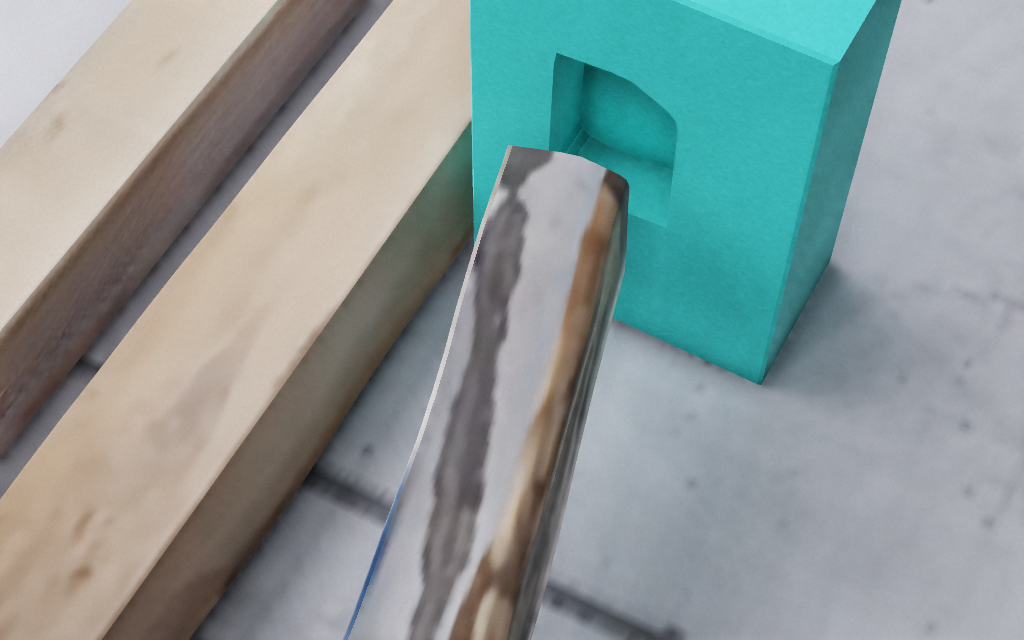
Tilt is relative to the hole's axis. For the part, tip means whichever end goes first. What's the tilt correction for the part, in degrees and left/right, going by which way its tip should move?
15° right
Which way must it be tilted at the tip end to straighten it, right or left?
right
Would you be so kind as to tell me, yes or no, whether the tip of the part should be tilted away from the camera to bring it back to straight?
Yes
